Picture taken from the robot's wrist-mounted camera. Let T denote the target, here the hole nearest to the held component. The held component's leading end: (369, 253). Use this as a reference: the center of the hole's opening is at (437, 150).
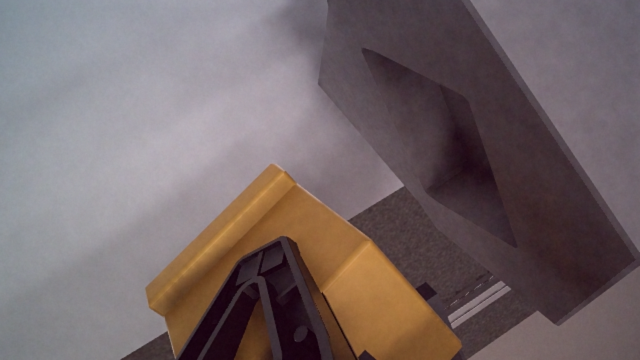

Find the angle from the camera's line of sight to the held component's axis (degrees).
86°

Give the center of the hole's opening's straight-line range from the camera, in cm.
12.4 cm

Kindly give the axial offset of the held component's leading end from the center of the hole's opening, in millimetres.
30.6 mm

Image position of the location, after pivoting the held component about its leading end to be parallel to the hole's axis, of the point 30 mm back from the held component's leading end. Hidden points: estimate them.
(269, 323)

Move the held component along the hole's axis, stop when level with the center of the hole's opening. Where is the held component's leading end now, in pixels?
(466, 186)

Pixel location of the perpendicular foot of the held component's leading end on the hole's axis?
(342, 215)

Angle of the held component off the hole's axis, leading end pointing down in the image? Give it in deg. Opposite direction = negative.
-12

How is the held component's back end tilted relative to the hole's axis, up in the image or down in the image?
Down

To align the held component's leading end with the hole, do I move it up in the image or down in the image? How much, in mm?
Up, 11.8 mm

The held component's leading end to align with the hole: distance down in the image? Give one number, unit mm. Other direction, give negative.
-11.8
